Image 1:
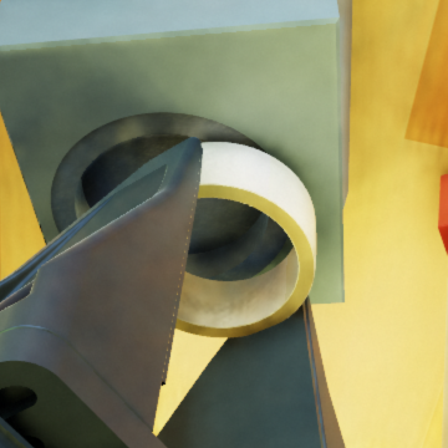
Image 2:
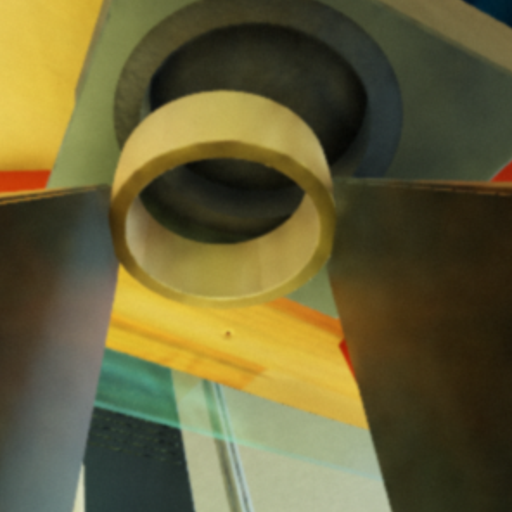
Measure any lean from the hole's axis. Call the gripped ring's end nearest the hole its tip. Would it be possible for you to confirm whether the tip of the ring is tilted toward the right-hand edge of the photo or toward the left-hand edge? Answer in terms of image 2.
It is tilted toward the left-hand edge.
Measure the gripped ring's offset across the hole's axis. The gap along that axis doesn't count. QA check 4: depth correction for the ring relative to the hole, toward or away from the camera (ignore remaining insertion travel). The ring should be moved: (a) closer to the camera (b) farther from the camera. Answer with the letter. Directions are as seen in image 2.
a
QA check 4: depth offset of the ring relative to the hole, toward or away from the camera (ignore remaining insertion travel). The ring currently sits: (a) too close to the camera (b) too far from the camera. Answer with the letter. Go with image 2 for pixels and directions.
b
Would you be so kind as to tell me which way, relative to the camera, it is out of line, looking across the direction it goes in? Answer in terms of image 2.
Away from the camera
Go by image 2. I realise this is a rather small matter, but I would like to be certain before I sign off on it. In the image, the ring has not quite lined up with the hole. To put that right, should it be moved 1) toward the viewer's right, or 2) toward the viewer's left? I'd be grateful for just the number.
1
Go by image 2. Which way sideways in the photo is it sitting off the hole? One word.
left
